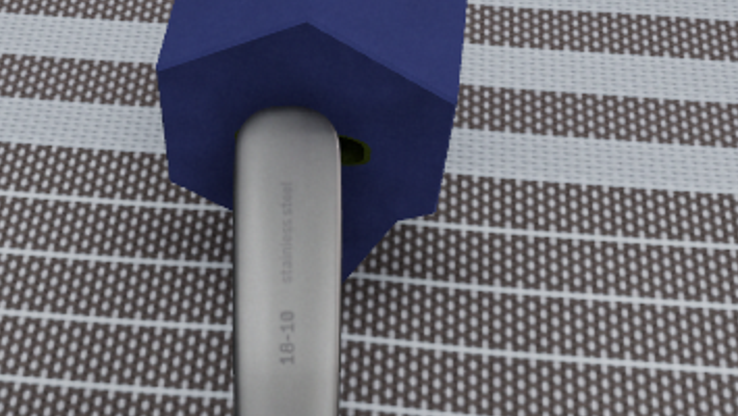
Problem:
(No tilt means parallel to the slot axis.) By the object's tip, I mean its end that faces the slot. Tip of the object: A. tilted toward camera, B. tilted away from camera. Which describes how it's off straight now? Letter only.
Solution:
A
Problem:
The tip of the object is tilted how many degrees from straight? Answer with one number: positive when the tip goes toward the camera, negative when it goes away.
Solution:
+5°
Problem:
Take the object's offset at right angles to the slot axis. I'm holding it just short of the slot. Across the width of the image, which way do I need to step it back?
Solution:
To the right.
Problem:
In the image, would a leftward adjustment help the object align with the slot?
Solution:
No
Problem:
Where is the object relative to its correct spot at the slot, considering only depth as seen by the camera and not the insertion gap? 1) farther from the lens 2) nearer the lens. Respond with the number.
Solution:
2
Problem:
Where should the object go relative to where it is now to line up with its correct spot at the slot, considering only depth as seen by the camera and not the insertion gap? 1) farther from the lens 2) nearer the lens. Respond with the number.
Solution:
1
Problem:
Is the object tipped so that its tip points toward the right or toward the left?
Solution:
Its tip points toward the left.
